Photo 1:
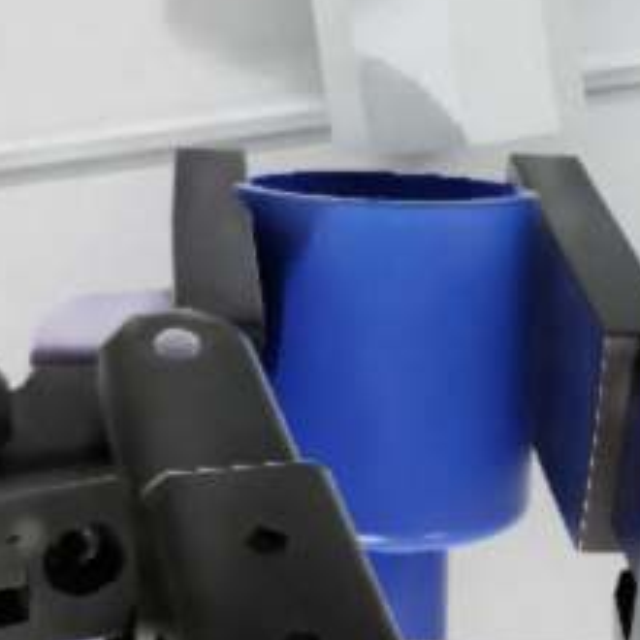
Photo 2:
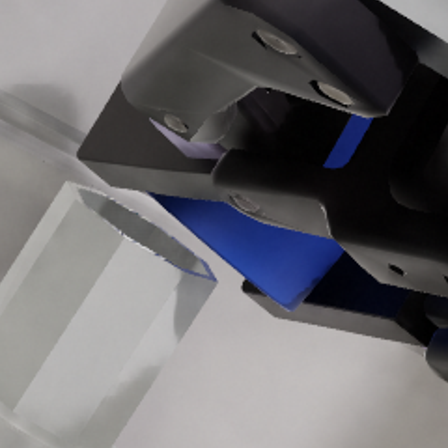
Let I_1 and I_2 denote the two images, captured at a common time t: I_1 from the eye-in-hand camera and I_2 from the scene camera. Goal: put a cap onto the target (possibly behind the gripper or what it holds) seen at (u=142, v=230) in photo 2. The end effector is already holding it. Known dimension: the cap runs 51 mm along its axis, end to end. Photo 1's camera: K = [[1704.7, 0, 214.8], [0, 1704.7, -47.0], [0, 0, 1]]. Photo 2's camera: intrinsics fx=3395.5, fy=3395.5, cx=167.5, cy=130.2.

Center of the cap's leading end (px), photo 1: [383, 184]

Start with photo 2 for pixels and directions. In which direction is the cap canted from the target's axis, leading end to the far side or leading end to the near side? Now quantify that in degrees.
6.3 degrees to the near side

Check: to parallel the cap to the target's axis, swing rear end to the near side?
Yes
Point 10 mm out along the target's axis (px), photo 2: [181, 170]
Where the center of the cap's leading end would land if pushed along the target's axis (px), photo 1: [378, 151]

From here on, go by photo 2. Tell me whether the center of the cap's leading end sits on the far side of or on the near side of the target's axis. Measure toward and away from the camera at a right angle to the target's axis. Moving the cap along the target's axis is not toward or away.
Far side

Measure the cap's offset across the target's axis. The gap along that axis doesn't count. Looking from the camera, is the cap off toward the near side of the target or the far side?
Far side
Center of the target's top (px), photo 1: [461, 137]
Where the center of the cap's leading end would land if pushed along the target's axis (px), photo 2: [195, 262]
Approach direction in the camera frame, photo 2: [-0.54, 0.83, 0.13]
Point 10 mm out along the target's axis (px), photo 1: [475, 238]
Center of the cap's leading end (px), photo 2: [208, 242]
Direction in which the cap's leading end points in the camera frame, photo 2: [-0.65, 0.76, 0.02]
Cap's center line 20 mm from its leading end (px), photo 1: [379, 391]

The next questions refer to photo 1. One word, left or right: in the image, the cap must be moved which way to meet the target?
right

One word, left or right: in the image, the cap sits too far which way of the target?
left

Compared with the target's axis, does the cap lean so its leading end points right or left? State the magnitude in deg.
9.5 degrees right

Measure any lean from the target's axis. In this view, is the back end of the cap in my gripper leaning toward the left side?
Yes
